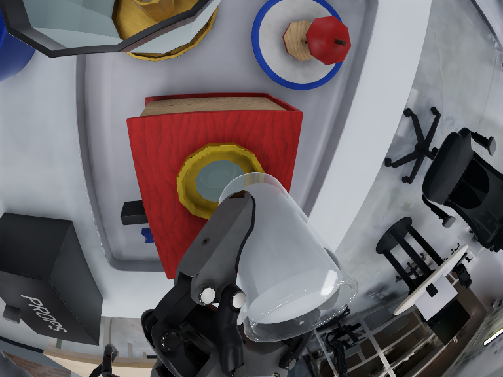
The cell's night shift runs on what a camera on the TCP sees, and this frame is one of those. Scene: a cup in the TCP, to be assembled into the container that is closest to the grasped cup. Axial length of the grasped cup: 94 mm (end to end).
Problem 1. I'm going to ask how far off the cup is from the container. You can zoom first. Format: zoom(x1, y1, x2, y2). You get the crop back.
zoom(120, 107, 390, 377)
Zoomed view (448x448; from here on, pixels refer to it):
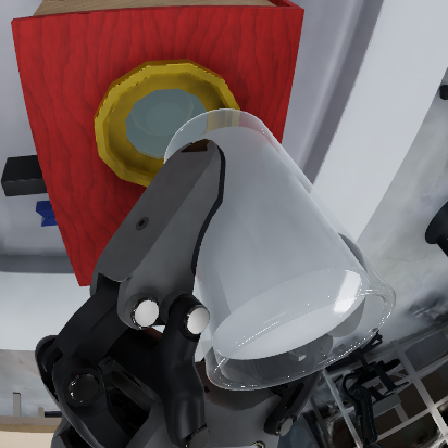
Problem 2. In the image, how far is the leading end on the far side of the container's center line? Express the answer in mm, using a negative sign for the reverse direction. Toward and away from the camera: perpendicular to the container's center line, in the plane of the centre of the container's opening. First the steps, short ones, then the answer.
Leading end at (218, 154), container at (168, 132)
Gap along the axis ≈ 5.8 mm
Pushed straight in, it lands at (214, 147)
Its miss has a component of 30.1 px farther from the camera
Scale that way ≈ 1.84 px/mm
Offset = 30.1 / 1.84 = 16.4 mm
So: 16.4
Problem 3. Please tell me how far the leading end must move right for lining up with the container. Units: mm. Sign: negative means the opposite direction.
-16.3
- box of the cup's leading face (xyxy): [164, 107, 268, 195]
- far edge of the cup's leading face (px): (230, 191)
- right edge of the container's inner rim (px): (229, 109)
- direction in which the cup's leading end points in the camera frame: [-0.26, -0.53, 0.80]
